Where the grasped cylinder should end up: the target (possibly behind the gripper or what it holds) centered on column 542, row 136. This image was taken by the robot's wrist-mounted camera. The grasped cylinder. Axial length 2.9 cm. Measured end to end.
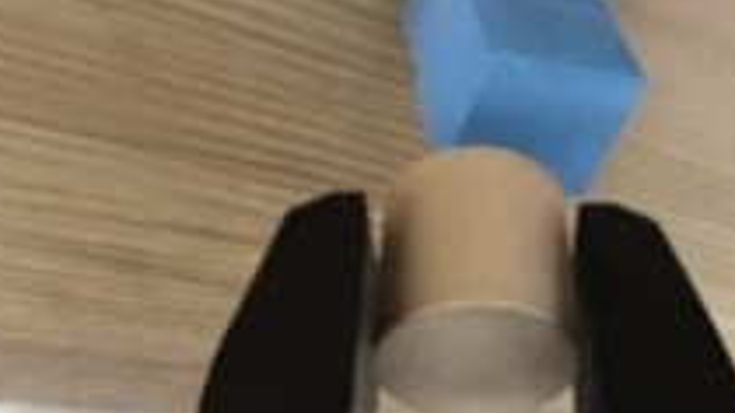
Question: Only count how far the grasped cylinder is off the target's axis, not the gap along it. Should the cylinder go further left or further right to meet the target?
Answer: right
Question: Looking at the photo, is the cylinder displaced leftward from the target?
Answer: Yes
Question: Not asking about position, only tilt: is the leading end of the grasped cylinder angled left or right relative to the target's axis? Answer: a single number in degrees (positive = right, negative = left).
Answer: +11
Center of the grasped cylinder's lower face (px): (475, 207)
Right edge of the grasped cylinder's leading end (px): (564, 192)
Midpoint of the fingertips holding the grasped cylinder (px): (475, 233)
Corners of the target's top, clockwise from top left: (492, 56), (653, 85), (583, 202), (434, 186)
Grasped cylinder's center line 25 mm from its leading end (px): (475, 341)
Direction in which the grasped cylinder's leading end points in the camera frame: [-0.03, -0.68, 0.73]
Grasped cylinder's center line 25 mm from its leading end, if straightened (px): (511, 337)
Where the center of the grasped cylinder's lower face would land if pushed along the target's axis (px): (461, 157)
